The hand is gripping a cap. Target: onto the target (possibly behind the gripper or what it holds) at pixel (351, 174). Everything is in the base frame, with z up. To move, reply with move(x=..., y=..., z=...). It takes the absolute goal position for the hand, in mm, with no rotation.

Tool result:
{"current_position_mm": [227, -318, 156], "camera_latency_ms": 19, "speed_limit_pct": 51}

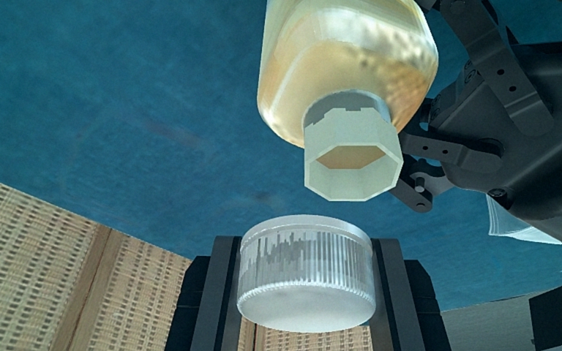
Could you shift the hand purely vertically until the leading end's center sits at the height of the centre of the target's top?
move(x=227, y=-318, z=133)
